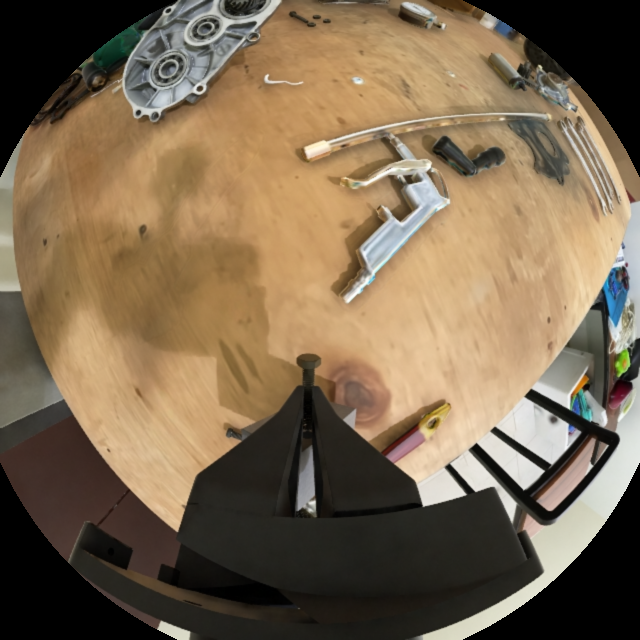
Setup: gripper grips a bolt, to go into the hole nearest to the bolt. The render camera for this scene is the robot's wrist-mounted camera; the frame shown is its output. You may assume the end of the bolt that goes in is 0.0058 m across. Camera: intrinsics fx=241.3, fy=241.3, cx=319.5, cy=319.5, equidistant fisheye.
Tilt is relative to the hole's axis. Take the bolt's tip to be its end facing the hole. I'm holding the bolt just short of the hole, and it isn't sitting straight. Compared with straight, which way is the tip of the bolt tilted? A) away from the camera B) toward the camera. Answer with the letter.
A

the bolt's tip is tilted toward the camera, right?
no

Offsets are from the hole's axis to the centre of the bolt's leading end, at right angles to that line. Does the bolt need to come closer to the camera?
Yes.

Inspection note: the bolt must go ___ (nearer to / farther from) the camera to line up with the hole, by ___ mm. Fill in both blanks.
Nearer to, 1.6 mm
